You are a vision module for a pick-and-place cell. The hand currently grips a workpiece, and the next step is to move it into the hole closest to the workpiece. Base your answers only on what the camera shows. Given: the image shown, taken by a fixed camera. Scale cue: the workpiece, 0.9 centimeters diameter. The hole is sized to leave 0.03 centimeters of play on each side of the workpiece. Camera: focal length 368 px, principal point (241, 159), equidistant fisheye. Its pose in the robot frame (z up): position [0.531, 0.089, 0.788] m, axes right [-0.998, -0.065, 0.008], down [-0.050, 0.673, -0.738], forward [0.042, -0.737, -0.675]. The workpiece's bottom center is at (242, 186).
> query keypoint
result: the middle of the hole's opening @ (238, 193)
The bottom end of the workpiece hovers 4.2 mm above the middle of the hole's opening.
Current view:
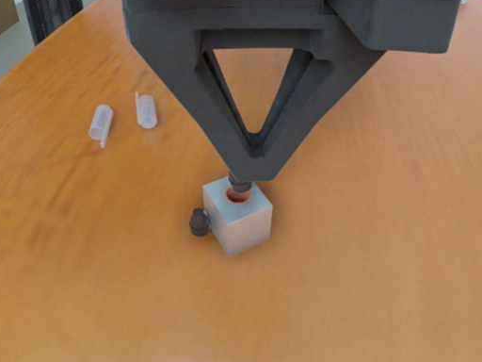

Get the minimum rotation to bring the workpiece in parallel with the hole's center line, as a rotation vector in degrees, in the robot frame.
[1, -9, 0]
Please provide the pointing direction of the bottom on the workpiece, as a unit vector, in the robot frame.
[-0.16, -0.01, -0.99]
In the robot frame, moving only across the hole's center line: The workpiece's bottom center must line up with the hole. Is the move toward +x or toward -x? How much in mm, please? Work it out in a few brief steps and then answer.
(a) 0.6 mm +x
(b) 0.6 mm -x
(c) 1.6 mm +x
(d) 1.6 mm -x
Move to the right ≈ -1.6 mm, along [-1.00, -0.06, 0.00]
Move away from the viewer ≈ -0.1 mm, along [0.06, -1.00, 0.00]
x: -1.6 × -1.0 + -0.1 × 0.06 = 1.6 mm
Answer: c
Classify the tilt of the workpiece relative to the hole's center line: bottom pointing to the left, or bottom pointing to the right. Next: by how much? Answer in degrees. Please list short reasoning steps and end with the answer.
Bottom at (242, 186)
10 mm back along its center line: (238, 168)
If it were straight, that would be at (242, 168)
The difference has a component of 4.3 px to the left
At about 2.61 px/mm, that's 4.3 / 2.61 = 1.6 mm
Its top leans asin(1.6 / 10) = 9° that way, so its bottom points to the right
Answer: Right, 9°
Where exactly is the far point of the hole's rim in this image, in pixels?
(238, 185)
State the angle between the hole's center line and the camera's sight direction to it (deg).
42°
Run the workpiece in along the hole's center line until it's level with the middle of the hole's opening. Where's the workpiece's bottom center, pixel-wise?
(242, 193)
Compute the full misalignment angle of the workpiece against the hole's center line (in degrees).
9°
